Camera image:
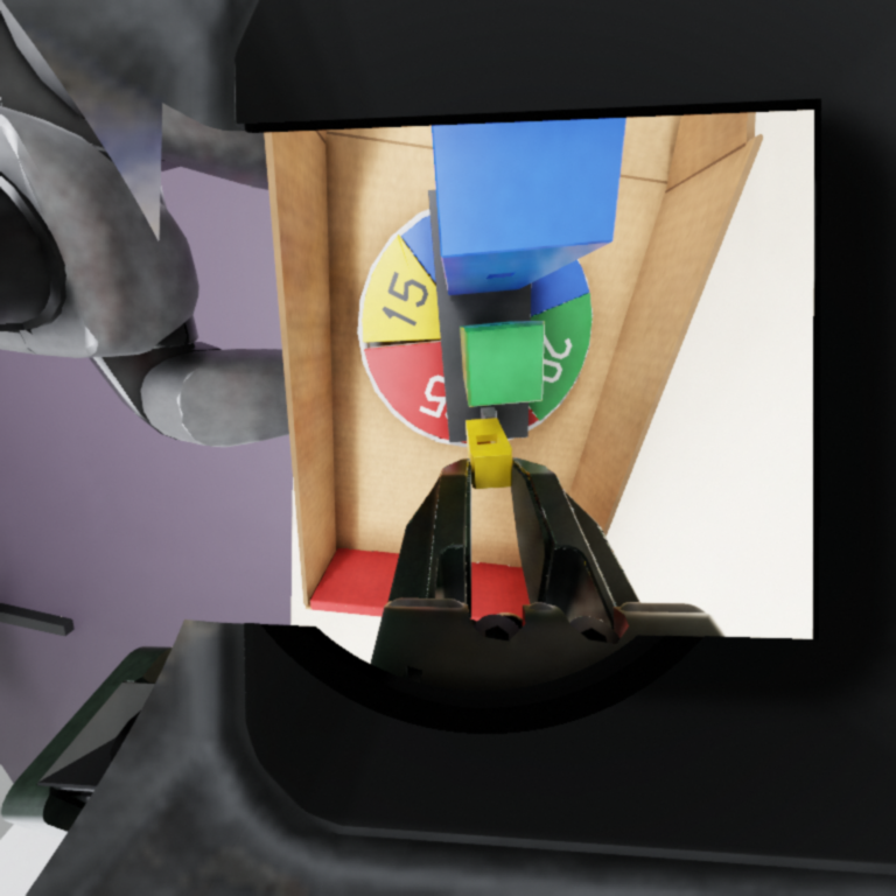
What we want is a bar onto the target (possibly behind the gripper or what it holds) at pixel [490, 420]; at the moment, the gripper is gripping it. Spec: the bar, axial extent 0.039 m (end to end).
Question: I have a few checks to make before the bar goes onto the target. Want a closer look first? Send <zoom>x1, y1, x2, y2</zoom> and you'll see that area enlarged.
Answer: <zoom>410, 370, 530, 490</zoom>
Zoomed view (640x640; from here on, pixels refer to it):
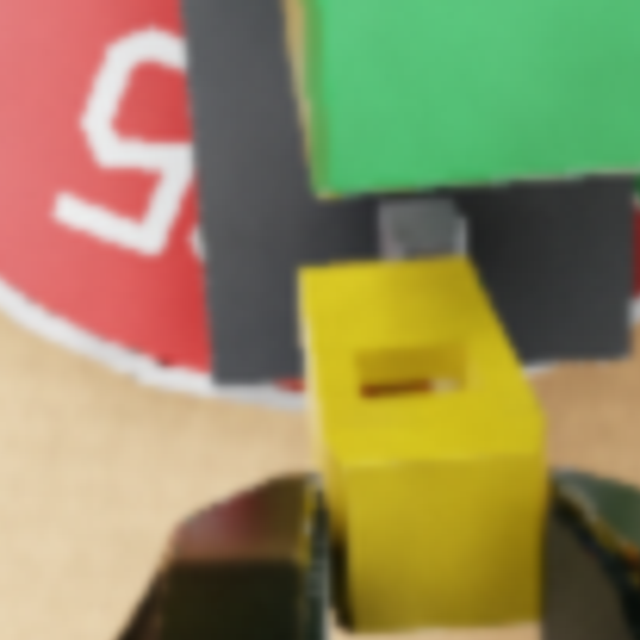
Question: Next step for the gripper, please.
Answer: Move the bar 5.3 mm to the right and 3.5 mm nearer to the camera. Then slide it straight on.
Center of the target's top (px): (431, 272)
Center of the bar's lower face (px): (386, 341)
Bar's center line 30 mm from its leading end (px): (427, 488)
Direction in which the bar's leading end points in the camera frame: [0.01, -0.37, 0.93]
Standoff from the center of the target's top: 3.4 mm
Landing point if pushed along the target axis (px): (383, 327)
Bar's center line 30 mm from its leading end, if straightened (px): (424, 492)
